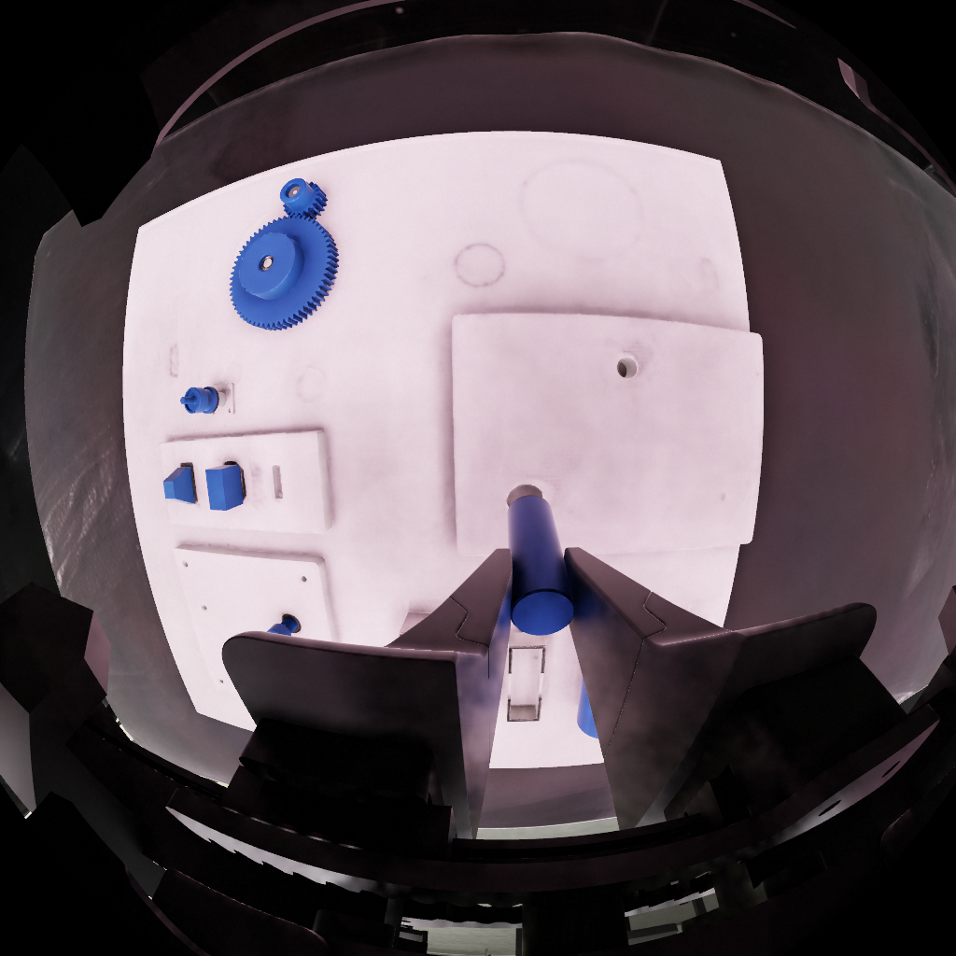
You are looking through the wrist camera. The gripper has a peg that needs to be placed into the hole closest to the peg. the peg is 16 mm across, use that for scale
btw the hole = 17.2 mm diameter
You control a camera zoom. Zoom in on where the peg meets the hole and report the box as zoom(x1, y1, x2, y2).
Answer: zoom(450, 430, 650, 630)
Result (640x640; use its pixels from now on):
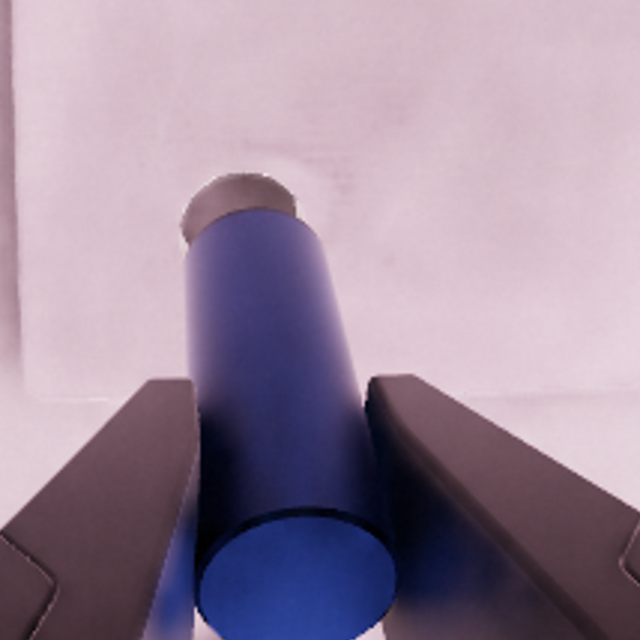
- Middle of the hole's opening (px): (243, 235)
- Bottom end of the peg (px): (255, 270)
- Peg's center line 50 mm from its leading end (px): (298, 589)
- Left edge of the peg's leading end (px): (182, 270)
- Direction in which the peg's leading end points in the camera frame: [0.05, -0.40, 0.91]
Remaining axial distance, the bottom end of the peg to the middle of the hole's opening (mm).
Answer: Can't tell exactly when looking along the axis: probably 25 to 43 mm. A side view would help.
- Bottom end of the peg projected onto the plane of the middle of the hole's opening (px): (237, 208)
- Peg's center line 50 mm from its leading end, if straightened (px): (305, 454)
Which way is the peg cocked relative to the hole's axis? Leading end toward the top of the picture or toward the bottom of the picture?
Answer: Up
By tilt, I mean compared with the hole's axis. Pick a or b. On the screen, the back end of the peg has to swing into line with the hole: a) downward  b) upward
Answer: b
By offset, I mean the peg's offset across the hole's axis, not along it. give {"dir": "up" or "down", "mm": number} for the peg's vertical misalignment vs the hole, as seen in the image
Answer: {"dir": "up", "mm": 3.7}
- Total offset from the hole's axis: 3.8 mm
